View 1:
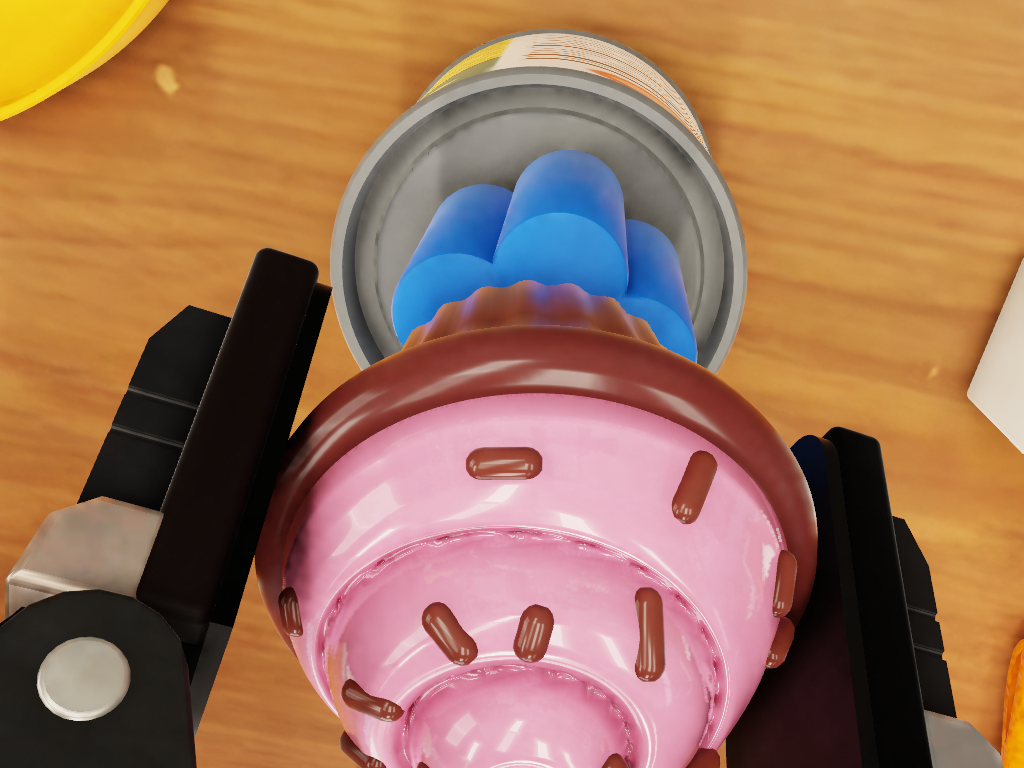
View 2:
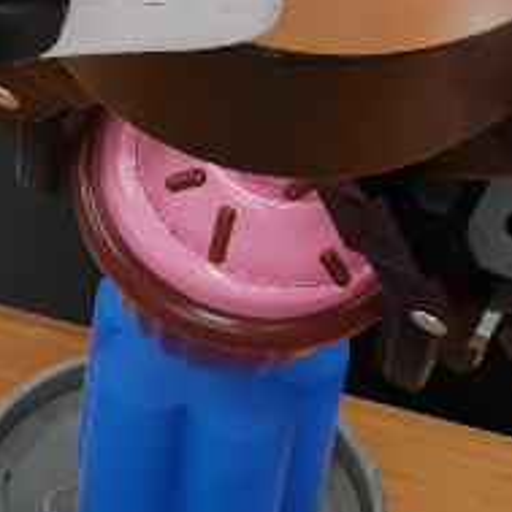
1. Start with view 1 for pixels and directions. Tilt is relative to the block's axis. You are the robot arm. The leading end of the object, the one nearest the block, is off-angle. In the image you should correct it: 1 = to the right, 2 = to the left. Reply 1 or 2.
1

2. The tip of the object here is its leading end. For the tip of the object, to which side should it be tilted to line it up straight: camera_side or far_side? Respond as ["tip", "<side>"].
["tip", "far_side"]

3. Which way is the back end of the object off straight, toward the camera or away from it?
Away from the camera, by 11°.

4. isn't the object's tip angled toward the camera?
yes
